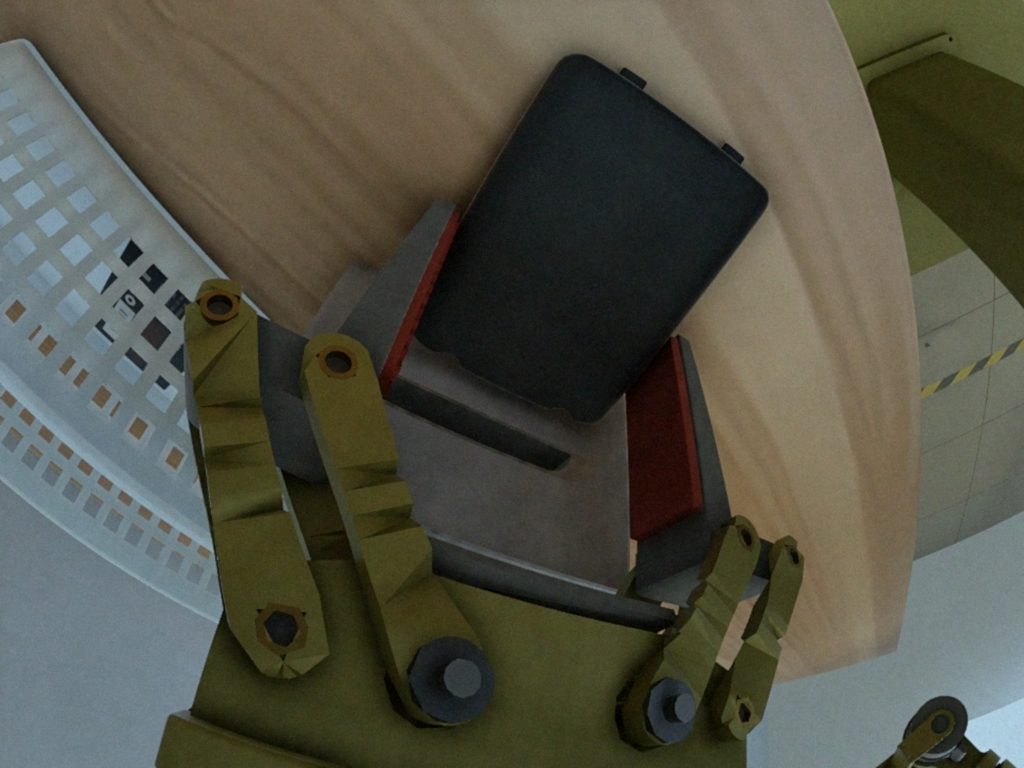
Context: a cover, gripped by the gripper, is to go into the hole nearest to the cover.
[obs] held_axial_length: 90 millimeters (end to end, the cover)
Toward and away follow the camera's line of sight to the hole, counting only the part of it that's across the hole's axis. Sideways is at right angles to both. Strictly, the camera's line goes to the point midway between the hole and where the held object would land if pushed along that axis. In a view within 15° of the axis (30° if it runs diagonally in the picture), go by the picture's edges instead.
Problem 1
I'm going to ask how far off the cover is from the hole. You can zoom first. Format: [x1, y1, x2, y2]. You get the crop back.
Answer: [150, 0, 710, 560]
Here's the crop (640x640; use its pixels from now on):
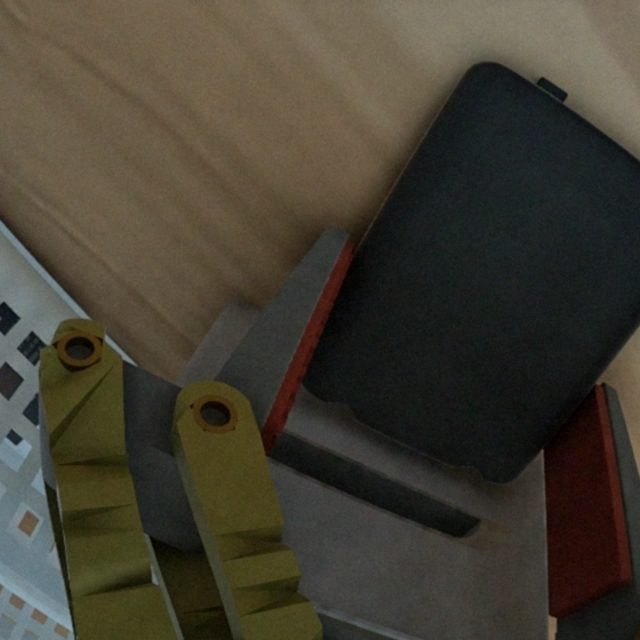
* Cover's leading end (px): [403, 442]
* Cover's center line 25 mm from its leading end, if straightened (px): [455, 378]
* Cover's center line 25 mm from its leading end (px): [457, 364]
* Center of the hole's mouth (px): [357, 481]
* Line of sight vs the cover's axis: 62 degrees
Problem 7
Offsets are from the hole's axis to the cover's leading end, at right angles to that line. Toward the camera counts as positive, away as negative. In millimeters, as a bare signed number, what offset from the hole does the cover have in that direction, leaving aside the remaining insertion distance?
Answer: -18.1
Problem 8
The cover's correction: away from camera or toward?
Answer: Toward the camera.
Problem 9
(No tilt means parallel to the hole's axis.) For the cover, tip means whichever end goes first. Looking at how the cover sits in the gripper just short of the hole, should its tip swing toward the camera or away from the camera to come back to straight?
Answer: Its tip should swing 14° away from the camera.
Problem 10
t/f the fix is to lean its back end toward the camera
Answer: true
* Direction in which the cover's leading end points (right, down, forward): [-0.50, 0.73, 0.46]
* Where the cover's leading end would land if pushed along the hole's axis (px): [400, 447]
